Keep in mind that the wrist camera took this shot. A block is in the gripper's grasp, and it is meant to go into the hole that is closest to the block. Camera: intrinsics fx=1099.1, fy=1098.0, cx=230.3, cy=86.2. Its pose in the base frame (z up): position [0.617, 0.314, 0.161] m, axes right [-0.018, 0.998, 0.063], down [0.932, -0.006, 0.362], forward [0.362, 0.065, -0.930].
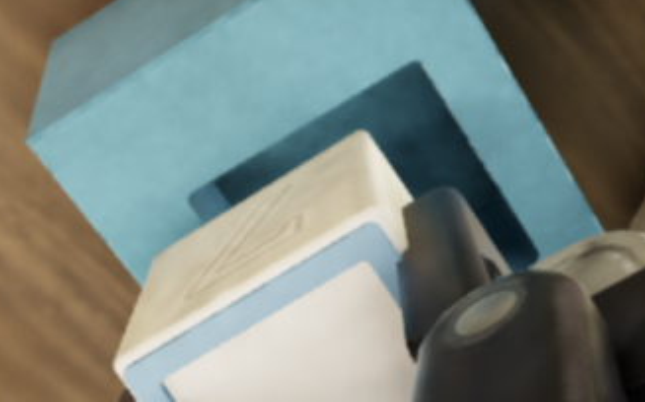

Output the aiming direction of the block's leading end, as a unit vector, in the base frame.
[0.16, 0.14, -0.98]
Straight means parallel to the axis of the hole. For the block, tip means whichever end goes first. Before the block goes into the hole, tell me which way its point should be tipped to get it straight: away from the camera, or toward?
Toward
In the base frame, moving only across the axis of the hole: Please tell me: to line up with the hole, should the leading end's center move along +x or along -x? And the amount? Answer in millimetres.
3 mm -x
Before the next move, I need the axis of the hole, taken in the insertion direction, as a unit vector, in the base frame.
[0.00, 0.00, -1.00]
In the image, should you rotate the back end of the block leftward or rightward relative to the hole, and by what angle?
Rightward, 4°
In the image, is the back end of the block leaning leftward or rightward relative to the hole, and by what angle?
Leftward, 4°
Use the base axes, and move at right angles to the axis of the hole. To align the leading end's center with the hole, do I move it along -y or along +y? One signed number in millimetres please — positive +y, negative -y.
7
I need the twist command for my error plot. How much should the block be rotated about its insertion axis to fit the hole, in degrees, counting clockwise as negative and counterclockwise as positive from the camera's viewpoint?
-2°
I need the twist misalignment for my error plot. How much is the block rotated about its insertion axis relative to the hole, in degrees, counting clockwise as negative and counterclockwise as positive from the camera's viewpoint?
2°
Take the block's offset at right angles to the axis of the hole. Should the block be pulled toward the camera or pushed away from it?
pulled
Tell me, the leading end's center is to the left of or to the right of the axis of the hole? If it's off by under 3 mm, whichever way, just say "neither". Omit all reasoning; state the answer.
left
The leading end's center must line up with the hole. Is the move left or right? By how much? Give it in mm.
7 mm right
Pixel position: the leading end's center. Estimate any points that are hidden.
[326, 292]
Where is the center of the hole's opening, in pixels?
[367, 228]
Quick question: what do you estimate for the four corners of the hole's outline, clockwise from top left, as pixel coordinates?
[183, 197], [417, 55], [542, 258], [323, 382]
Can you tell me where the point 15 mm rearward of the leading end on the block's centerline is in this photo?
[328, 346]
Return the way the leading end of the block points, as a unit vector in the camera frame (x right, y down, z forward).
[0.07, -0.20, 0.98]
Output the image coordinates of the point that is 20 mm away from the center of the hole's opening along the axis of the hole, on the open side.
[399, 316]
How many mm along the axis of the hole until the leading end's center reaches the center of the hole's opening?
9 mm
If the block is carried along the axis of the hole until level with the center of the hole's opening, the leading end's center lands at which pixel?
[315, 252]
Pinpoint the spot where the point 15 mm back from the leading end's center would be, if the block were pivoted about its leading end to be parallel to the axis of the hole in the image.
[346, 367]
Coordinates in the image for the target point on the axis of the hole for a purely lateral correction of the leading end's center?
[381, 266]
